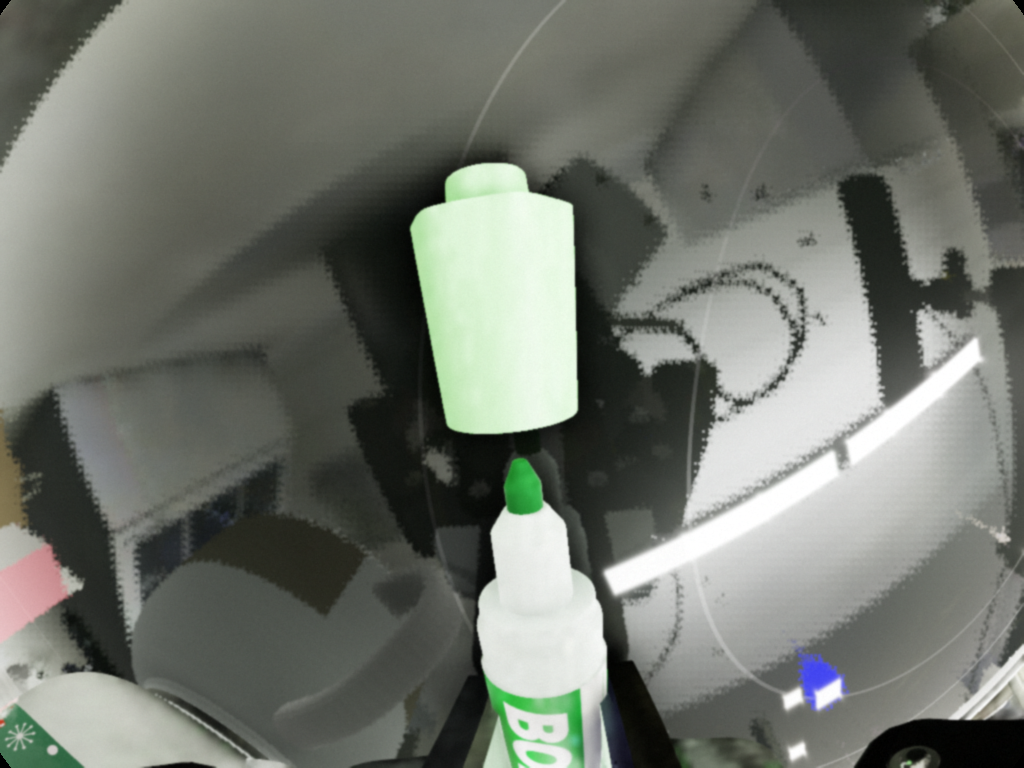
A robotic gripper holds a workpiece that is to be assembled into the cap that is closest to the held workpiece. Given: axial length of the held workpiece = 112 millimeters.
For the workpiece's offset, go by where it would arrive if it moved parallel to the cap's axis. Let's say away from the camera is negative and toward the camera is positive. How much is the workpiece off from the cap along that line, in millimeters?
+2 mm
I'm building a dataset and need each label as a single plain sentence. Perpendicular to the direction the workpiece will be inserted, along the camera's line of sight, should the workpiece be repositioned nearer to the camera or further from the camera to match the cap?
It should be repositioned further from the camera.
